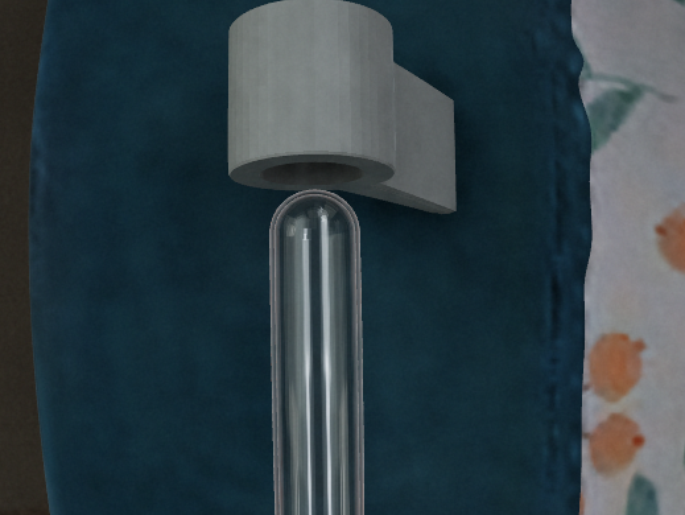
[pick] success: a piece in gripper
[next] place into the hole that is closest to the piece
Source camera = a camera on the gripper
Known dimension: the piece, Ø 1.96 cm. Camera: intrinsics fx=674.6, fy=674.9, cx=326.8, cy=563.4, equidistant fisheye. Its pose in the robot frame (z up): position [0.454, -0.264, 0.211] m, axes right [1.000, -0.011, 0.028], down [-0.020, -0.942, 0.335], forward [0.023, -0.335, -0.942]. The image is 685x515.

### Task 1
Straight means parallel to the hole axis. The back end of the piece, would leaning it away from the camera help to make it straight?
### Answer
Yes

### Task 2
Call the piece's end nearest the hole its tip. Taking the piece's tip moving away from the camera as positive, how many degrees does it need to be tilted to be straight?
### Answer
-7°

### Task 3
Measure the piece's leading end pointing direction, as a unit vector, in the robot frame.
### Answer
[0.00, 0.99, -0.13]
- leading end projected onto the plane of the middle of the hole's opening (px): (313, 166)
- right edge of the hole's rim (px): (364, 174)

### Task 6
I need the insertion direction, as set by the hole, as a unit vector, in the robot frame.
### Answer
[0.00, 1.00, 0.00]

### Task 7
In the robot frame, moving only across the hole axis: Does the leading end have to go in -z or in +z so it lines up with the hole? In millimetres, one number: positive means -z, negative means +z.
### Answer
+8.0
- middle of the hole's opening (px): (312, 174)
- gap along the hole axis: 6.1 mm

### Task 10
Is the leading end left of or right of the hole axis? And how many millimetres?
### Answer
right, 0.4 mm
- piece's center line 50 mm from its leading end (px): (317, 412)

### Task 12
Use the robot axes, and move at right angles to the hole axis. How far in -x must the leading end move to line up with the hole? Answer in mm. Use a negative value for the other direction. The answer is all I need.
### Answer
+0.3
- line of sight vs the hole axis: 77°
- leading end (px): (314, 192)

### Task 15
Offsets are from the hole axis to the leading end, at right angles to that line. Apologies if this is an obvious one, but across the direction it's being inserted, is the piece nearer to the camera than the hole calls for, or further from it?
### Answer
nearer
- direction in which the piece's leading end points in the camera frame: [-0.02, -0.98, -0.21]
